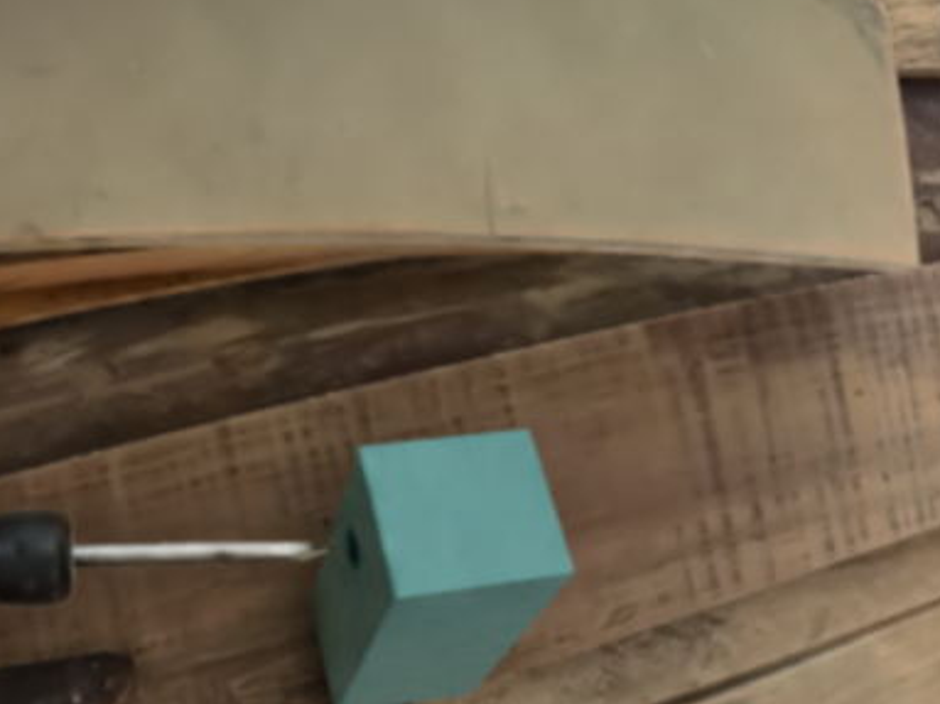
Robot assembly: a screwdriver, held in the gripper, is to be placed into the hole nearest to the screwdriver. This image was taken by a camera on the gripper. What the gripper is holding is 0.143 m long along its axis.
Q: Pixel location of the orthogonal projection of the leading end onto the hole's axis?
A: (343, 551)
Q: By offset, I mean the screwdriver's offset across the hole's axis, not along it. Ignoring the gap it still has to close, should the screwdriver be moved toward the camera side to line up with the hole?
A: Yes
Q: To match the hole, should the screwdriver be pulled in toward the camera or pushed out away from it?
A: Pulled in
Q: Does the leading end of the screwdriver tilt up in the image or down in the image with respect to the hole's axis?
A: down
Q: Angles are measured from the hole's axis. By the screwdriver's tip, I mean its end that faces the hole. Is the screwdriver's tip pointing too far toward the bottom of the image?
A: Yes
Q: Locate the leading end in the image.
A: (337, 550)
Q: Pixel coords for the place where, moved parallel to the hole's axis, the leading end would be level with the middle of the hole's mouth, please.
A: (347, 549)
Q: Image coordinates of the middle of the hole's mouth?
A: (353, 550)
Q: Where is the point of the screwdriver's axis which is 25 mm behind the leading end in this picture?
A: (212, 552)
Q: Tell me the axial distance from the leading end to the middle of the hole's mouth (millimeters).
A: 2.0
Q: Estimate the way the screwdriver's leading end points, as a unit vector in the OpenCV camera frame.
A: [0.99, -0.02, 0.16]
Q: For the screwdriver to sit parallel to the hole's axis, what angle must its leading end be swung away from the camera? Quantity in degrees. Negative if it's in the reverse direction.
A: 0
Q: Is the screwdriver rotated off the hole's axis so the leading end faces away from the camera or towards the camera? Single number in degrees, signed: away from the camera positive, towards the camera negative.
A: 0
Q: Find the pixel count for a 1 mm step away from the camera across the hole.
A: 1.2
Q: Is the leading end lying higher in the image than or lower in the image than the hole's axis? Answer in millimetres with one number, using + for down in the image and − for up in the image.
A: -0.4
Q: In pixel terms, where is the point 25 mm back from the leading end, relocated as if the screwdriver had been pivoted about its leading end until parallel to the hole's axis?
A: (213, 566)
